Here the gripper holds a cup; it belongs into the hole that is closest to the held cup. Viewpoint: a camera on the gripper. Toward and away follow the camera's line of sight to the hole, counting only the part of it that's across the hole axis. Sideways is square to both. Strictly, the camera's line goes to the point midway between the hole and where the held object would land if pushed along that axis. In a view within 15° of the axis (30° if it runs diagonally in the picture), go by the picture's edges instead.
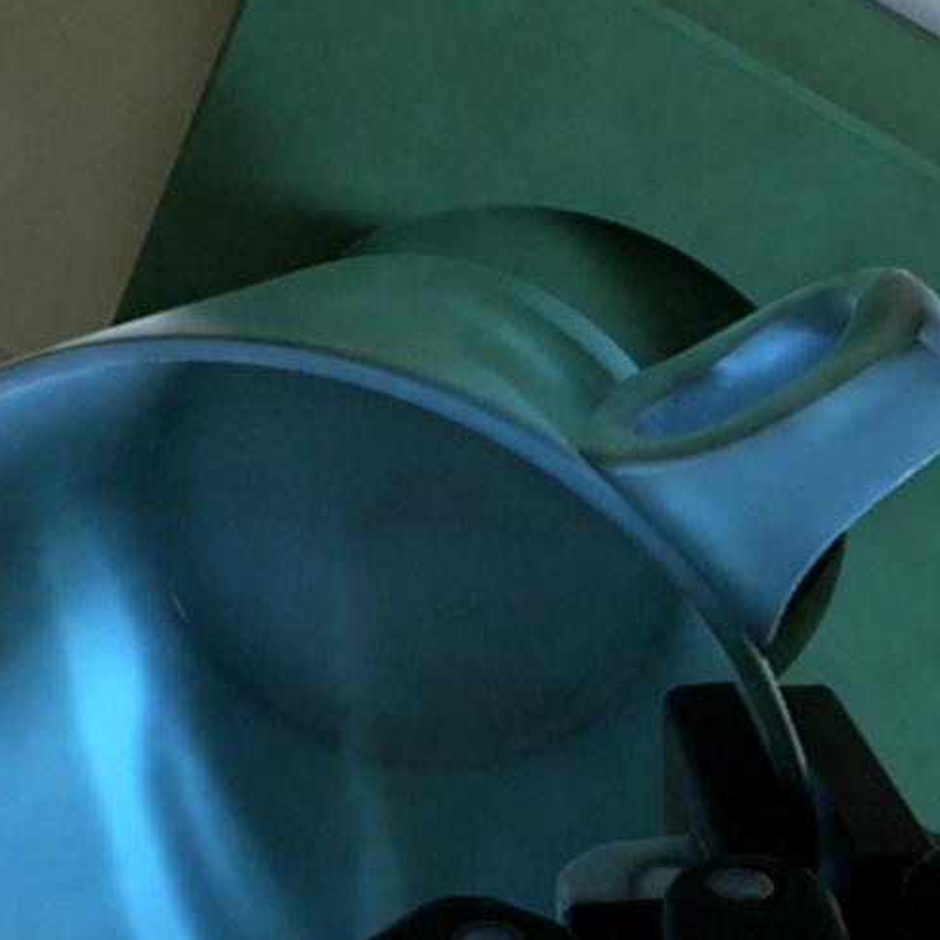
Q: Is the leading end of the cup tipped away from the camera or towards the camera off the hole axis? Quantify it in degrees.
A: 4° away
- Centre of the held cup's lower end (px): [415, 515]
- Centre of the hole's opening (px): [521, 505]
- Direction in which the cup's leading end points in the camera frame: [0.27, -0.54, 0.80]
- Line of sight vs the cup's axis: 31°
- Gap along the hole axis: 11.5 mm
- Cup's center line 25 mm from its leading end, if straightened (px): [349, 627]
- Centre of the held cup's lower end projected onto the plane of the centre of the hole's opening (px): [442, 469]
